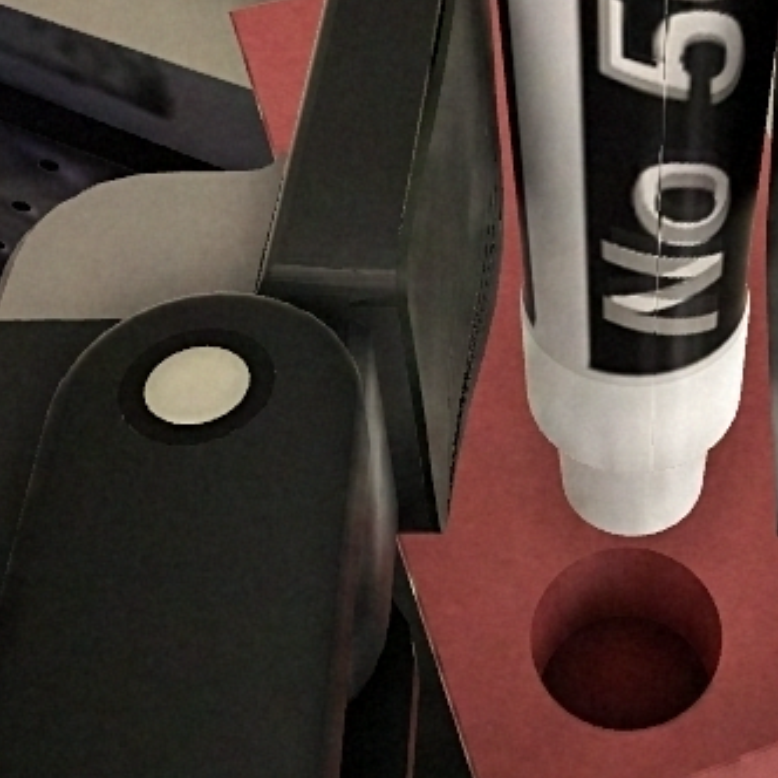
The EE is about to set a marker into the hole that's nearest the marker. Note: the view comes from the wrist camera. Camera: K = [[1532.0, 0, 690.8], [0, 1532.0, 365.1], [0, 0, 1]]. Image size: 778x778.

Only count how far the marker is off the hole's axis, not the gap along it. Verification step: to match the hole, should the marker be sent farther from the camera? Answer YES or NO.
NO
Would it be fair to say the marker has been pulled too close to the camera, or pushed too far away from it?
pushed
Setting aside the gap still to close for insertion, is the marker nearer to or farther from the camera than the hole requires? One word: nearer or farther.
farther
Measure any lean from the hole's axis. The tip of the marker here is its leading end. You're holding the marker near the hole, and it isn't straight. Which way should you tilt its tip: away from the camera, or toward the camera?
away
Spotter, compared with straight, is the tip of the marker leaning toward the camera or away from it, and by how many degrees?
Toward the camera, 9°
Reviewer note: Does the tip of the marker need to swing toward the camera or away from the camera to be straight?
The tip needs to swing 9° away from the camera.
